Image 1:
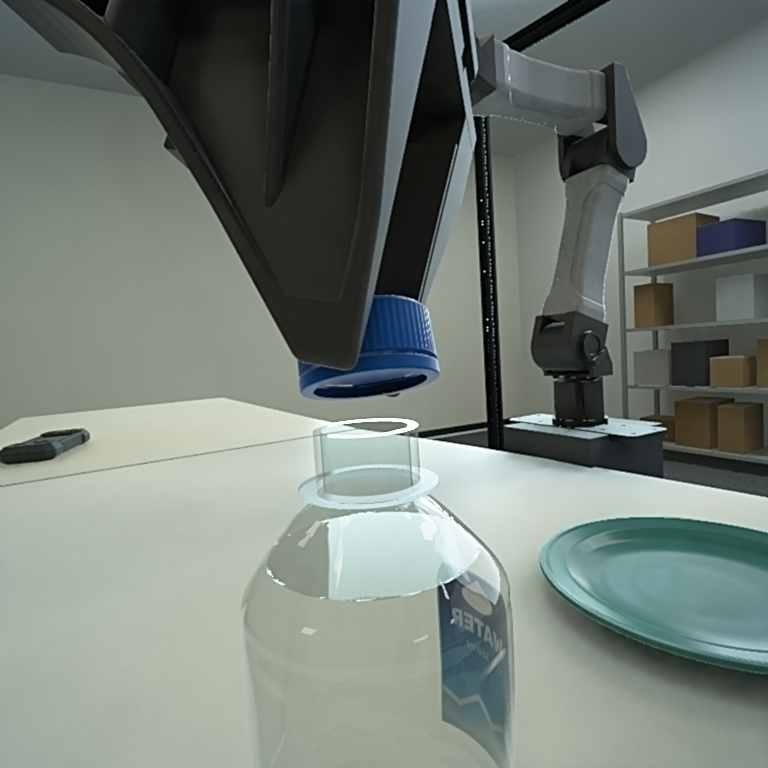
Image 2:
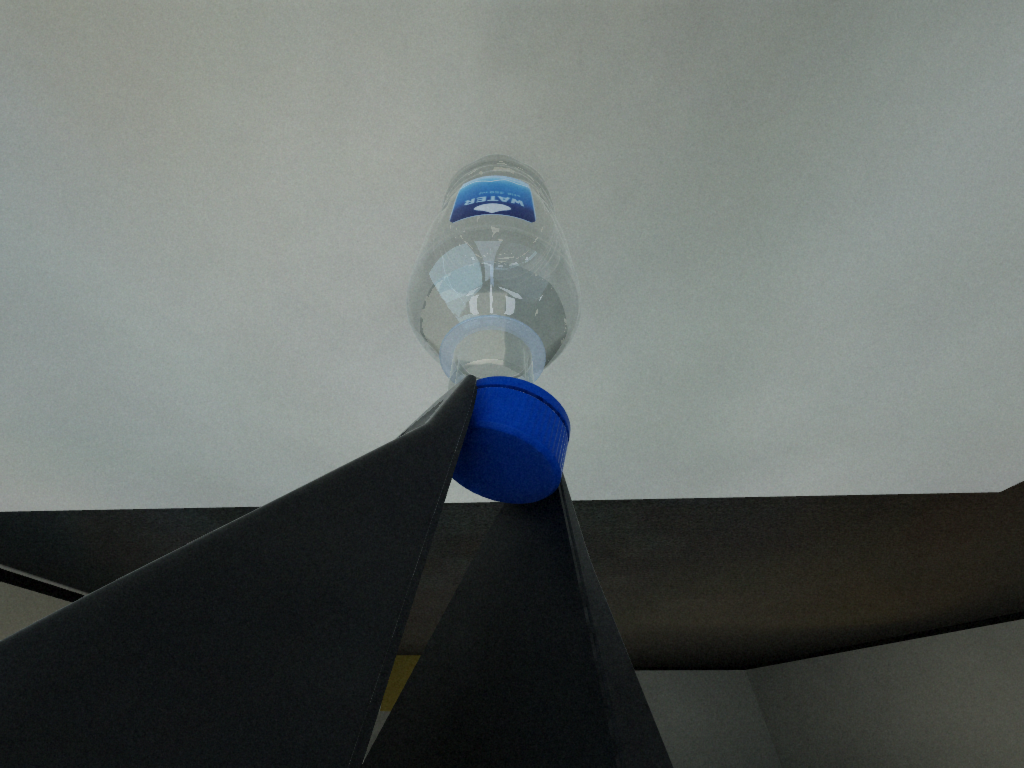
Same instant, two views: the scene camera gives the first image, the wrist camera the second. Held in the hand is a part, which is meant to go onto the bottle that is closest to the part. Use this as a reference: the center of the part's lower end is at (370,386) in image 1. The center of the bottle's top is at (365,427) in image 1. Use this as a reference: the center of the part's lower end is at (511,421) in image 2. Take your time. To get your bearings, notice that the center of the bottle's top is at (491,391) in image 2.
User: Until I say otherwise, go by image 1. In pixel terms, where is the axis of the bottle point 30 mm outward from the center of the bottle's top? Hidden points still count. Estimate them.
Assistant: (356,294)
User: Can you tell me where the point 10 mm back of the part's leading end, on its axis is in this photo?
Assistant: (364,342)
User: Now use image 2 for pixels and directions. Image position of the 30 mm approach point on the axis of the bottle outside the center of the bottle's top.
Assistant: (486,493)
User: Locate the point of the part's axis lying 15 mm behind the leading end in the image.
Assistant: (495,468)
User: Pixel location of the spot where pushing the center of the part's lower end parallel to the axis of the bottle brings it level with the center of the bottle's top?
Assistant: (511,393)
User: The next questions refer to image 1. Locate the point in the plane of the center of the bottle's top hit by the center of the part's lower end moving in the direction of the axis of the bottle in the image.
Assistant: (373,430)
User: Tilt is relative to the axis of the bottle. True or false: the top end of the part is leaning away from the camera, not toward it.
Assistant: True
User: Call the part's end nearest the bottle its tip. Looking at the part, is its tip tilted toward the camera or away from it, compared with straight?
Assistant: toward
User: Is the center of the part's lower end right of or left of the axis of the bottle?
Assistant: Right
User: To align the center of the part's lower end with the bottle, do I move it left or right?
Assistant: Left
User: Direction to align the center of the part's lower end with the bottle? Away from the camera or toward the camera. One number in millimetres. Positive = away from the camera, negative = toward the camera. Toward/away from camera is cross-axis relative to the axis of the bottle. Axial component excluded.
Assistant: 5.4
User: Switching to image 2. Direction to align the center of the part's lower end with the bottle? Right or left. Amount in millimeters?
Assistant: Left, 5.6 mm
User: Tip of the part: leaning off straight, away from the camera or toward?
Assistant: Away
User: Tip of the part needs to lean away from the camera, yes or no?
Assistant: No
